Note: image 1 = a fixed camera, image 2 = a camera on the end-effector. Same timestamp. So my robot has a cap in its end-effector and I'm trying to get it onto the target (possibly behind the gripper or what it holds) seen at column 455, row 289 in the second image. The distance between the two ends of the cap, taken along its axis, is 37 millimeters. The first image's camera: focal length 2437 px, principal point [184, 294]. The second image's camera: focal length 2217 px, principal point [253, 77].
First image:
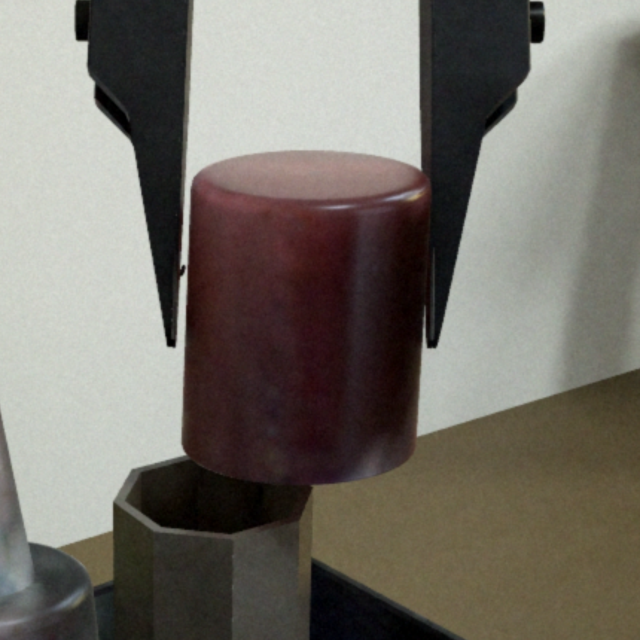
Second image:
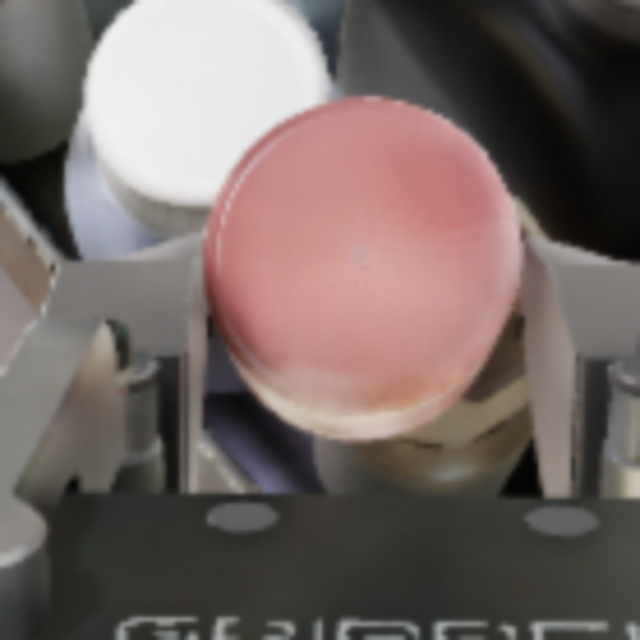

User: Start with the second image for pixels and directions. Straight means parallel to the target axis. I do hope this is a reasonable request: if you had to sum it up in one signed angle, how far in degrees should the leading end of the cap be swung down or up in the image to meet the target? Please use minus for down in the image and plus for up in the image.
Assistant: -5°
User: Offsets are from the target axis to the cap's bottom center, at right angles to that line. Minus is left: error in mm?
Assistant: -11.1 mm
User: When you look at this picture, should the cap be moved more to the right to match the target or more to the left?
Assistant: right
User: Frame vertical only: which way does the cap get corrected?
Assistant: Toward the top
